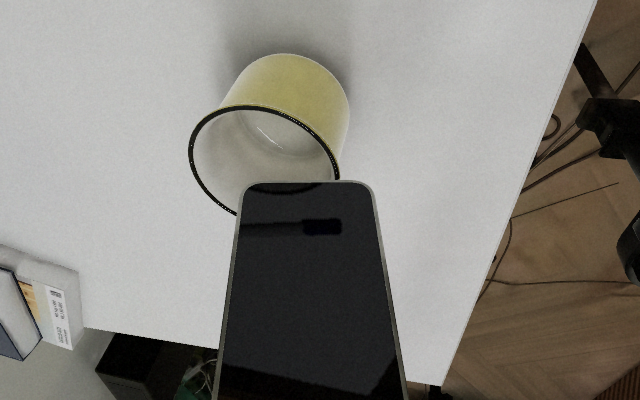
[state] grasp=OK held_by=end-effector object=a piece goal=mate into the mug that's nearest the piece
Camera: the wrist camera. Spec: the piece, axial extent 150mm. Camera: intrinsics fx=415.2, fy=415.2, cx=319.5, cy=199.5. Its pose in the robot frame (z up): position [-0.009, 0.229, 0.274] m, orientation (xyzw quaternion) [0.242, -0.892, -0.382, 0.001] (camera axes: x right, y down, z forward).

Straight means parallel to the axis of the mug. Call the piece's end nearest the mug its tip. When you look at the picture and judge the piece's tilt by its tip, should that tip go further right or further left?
The tip should go further right.

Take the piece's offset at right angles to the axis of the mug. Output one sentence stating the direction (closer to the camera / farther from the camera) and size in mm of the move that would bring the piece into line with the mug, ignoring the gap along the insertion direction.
Move it 17.5 mm farther from the camera.

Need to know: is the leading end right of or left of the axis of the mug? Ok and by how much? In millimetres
Right, 27.1 mm

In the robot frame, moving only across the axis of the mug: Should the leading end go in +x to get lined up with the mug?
Yes

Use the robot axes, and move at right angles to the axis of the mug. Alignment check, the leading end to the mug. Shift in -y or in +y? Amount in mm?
+y, 20.8 mm

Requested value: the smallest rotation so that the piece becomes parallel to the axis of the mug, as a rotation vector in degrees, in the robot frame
[-2, 13, 0]

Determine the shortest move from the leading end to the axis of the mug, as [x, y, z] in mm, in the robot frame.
[24.6, 20.8, 0.0]

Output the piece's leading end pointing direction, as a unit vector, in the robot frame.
[0.22, 0.04, -0.97]
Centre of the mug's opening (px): (262, 174)
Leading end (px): (307, 184)
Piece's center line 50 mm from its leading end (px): (308, 256)
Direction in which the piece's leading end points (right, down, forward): [-0.03, -0.73, 0.68]
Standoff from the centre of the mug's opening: 12.5 mm
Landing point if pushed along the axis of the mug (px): (311, 170)
